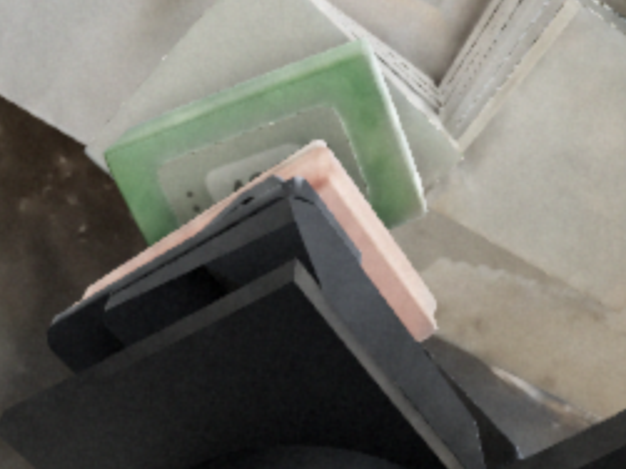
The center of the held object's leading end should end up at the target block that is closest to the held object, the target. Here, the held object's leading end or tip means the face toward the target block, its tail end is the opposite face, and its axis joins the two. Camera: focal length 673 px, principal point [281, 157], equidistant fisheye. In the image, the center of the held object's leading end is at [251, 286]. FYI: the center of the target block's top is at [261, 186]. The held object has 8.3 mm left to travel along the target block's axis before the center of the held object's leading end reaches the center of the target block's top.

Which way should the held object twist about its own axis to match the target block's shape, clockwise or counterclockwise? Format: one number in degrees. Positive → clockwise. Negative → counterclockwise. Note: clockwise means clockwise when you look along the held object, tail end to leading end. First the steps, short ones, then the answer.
Across its leading end, its midline runs from [143, 349] to [373, 212]
Matched to the target block, that would run from [127, 327] to [387, 237]
So it's rolled about 13° counterclockwise
So: 13
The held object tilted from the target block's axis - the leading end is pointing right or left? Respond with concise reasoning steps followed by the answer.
Leading end at [251, 286]
10 mm back along its center line: [250, 302]
If it were straight, that would be at [247, 302]
The difference has a component of 3.2 px right
At about 3.15 px/mm, that's 3.2 / 3.15 = 1.0 mm
Its tail end leans asin(1.0 / 10) = 6° that way, so its leading end points left
So: left
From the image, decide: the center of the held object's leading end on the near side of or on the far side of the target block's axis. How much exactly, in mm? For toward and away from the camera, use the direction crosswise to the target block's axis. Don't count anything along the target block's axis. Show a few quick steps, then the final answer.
Leading end at [251, 286], target block at [261, 186]
Gap along the axis ≈ 8.3 mm
Pushed straight on, it lands at [255, 274]
Its miss has a component of 85.9 px to the far side
Scale that way ≈ 2.68 px/mm
Offset = 85.9 / 2.68 = 32.1 mm
So: far side, 32.1 mm
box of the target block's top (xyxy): [99, 51, 429, 298]
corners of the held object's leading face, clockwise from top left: [86, 287], [319, 135], [421, 279], [197, 404]
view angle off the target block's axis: 23 degrees
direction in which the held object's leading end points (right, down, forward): [0.00, -0.35, 0.94]
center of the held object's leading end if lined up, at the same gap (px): [258, 196]
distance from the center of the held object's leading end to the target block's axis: 32.6 mm
